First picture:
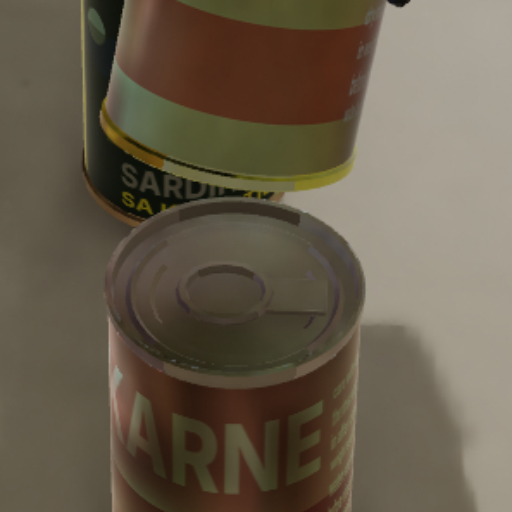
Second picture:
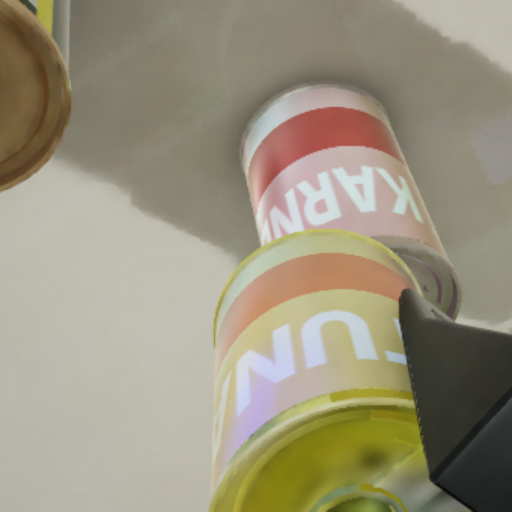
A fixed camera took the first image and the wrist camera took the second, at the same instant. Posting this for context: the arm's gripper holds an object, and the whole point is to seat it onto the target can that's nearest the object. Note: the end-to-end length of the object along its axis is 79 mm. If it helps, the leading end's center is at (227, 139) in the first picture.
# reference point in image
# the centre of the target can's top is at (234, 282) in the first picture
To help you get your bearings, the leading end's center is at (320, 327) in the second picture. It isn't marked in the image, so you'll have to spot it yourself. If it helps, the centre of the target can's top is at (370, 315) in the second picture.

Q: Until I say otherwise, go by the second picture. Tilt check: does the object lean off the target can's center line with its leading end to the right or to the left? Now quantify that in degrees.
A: Right, 1°
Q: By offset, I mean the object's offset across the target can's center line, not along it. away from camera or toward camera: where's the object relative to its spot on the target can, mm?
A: toward camera, 21 mm
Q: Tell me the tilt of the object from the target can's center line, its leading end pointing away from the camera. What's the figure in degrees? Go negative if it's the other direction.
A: 21
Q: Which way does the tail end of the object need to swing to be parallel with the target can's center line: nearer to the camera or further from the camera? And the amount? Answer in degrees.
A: Further, 21°
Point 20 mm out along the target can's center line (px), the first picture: (236, 210)
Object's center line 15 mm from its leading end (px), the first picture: (240, 72)
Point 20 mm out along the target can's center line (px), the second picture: (388, 370)
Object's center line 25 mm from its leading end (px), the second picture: (330, 378)
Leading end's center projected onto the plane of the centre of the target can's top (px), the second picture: (308, 280)
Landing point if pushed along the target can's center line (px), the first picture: (226, 201)
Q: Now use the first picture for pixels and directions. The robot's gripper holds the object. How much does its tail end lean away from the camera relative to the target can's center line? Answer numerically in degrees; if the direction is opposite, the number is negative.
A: 19
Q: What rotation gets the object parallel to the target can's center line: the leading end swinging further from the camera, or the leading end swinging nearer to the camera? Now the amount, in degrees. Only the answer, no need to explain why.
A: Further, 19°
